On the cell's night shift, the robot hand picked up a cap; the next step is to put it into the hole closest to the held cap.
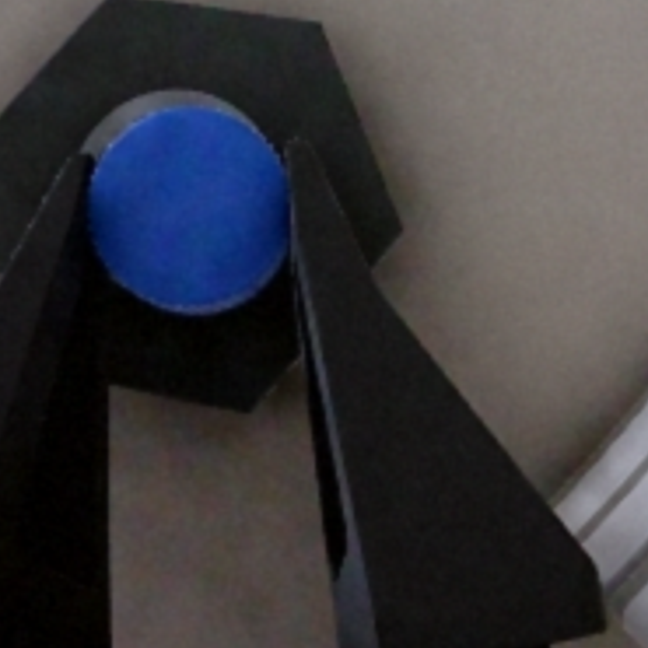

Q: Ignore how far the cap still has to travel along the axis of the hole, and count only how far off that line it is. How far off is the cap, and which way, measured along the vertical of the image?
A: 7 mm toward the bottom
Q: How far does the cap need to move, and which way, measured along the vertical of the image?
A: 7 mm toward the top
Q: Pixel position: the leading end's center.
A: (195, 217)
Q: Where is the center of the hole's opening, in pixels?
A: (171, 191)
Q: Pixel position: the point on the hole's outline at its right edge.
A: (257, 191)
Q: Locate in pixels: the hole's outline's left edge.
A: (88, 191)
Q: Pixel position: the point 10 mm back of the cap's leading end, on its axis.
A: (189, 206)
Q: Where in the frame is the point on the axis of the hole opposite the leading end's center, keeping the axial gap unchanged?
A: (150, 172)
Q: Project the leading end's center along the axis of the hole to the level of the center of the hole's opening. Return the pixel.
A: (211, 231)
